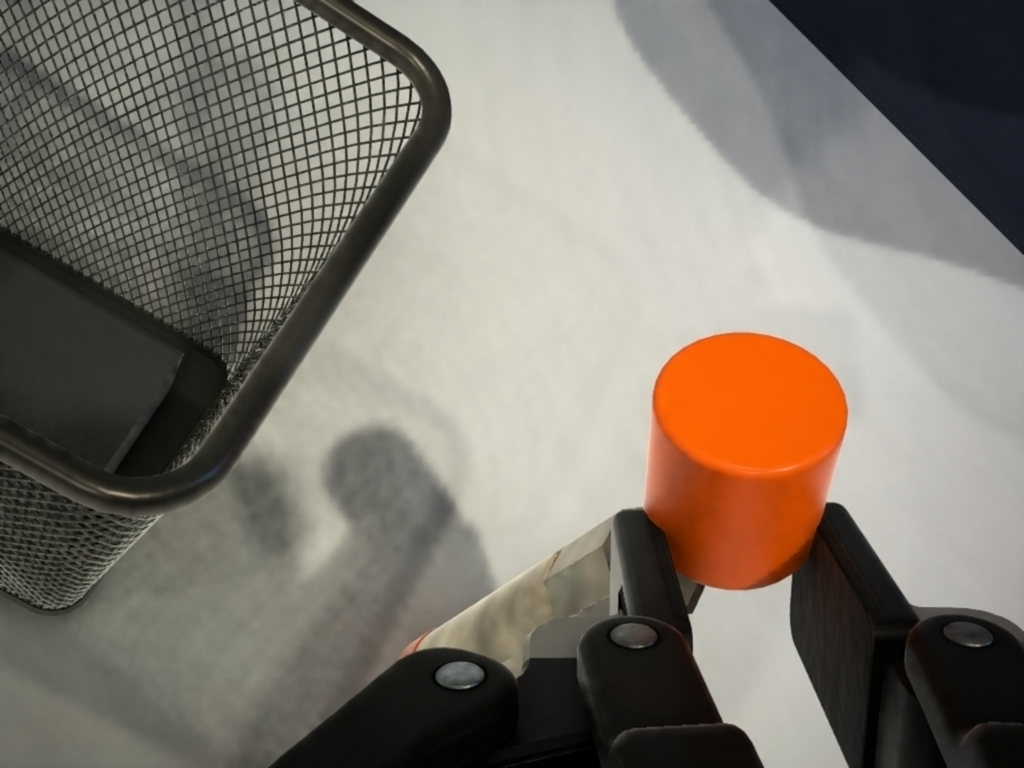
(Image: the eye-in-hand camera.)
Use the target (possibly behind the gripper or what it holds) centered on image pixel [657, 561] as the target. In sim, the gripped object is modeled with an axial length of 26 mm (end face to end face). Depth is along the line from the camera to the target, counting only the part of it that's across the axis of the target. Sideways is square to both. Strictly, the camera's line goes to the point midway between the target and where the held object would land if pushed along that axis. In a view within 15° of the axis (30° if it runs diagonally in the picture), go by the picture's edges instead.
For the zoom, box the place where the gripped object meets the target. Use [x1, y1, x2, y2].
[480, 278, 970, 768]
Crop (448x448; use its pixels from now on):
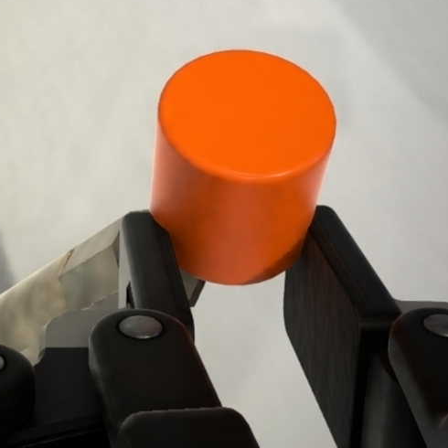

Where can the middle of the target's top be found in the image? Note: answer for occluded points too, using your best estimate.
(162, 258)

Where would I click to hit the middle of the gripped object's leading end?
(227, 221)

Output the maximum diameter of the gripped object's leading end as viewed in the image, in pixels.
160

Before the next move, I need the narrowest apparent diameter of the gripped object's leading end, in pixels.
126

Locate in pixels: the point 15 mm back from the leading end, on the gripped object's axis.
(237, 161)

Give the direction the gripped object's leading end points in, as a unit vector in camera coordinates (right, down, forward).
[0.03, 0.67, 0.74]

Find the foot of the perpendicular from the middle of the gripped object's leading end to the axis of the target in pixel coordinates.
(227, 221)

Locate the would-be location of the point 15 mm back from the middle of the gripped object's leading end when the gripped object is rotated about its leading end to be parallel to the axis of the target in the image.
(284, 189)

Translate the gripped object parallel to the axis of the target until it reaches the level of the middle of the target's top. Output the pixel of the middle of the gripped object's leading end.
(162, 259)

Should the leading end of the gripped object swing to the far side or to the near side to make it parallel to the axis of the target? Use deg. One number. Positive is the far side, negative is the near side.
-14

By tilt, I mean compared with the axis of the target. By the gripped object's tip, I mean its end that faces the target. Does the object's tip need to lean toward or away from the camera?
It needs to lean toward the camera.

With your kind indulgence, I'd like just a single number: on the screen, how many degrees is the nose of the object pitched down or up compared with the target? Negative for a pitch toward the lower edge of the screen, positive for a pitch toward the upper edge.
-27°

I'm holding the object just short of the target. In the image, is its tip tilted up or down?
Down

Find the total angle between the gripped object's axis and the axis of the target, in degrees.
30
